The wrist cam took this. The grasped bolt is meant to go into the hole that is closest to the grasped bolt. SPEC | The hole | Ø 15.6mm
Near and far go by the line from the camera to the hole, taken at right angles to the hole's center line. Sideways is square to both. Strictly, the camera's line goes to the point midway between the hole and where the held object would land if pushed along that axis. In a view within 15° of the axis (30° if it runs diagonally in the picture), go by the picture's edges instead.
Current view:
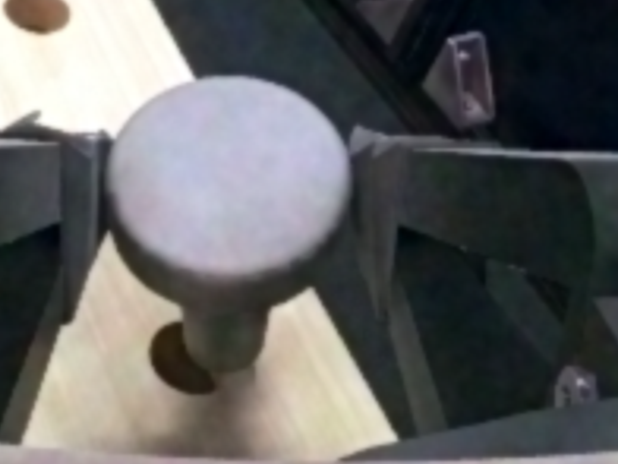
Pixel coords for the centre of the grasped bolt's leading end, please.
(224, 338)
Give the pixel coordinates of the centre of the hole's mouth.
(191, 356)
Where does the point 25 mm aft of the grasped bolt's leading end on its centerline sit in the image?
(226, 273)
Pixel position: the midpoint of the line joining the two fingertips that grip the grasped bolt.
(229, 155)
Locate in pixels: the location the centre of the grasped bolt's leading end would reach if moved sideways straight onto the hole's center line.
(196, 347)
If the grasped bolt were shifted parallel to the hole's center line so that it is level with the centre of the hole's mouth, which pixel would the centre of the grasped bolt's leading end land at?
(219, 347)
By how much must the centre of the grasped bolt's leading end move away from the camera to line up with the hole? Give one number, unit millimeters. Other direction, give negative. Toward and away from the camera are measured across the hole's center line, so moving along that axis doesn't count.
-5
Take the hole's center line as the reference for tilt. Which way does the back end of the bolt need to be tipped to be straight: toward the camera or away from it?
The back end needs to be tipped away from the camera.
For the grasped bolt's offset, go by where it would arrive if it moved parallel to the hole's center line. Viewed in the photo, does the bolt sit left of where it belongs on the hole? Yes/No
No
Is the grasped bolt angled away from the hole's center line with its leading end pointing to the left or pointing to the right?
Right
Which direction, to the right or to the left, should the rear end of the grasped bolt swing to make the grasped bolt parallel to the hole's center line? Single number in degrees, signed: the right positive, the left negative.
11
